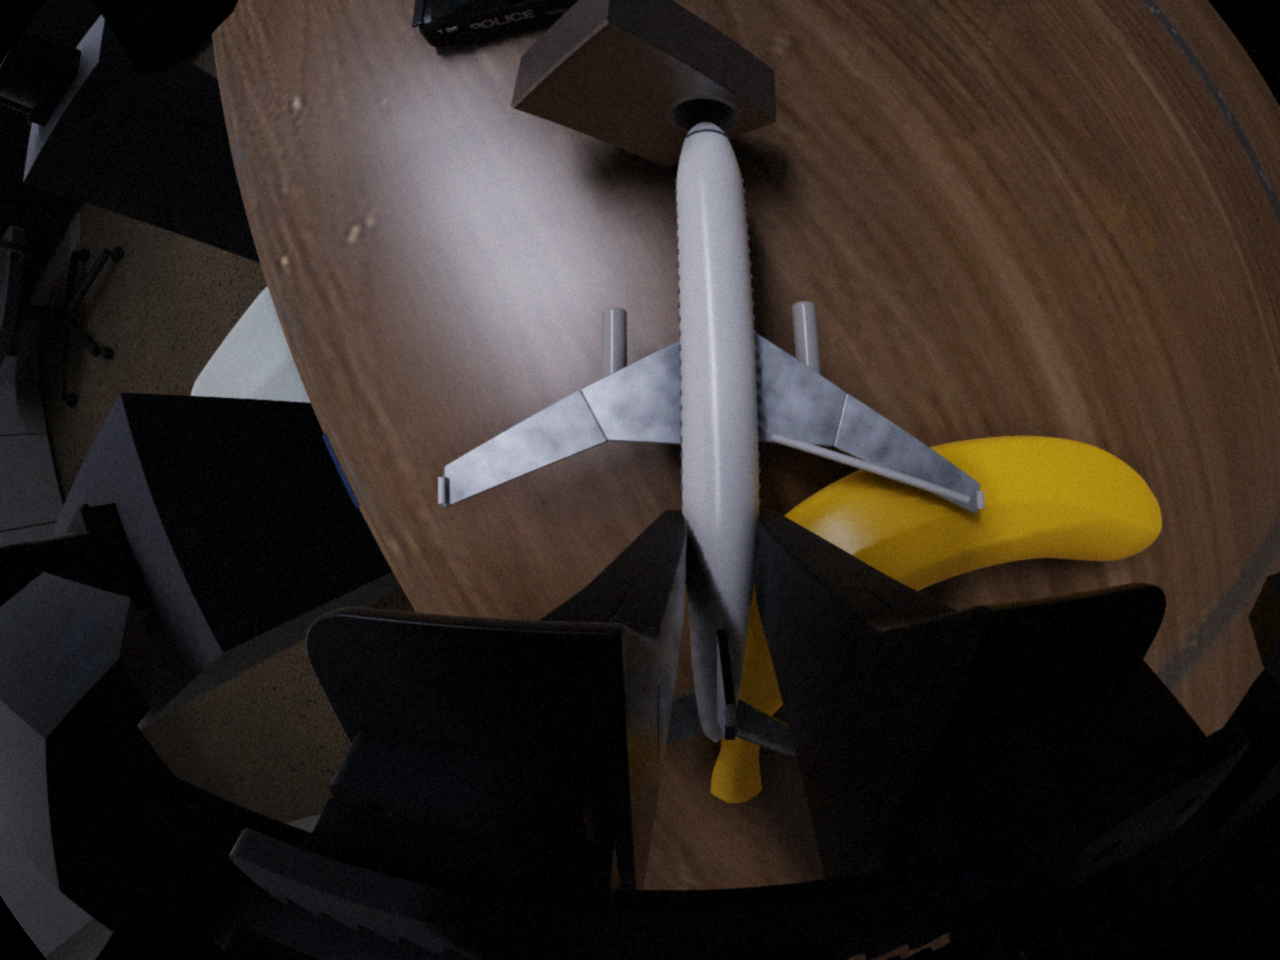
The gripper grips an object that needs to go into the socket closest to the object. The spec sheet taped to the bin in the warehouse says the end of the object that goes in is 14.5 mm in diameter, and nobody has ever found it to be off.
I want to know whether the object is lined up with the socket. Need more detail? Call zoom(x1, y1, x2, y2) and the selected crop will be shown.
zoom(610, 40, 880, 310)
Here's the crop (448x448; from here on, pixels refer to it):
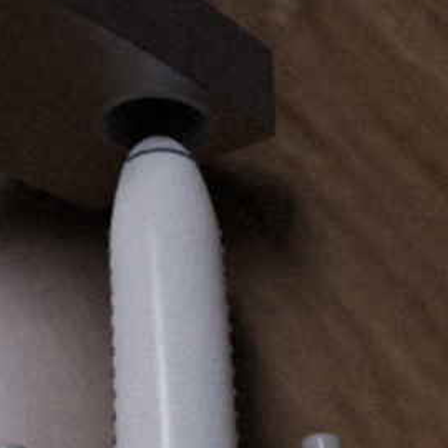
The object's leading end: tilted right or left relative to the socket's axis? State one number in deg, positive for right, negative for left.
-5
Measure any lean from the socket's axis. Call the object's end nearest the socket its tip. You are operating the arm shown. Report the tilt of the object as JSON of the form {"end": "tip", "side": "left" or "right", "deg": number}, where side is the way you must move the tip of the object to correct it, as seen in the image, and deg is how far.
{"end": "tip", "side": "right", "deg": 5}
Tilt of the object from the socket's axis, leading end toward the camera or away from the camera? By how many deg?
6° away
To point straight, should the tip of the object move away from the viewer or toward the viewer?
toward
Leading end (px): [157, 141]
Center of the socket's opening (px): [156, 127]
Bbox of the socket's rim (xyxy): [103, 97, 210, 154]
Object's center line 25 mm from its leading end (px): [169, 276]
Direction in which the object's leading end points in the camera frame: [-0.01, -1.00, 0.02]
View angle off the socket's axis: 55°
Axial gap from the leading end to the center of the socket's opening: 2.6 mm
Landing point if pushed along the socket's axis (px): [158, 127]
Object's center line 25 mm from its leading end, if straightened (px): [152, 284]
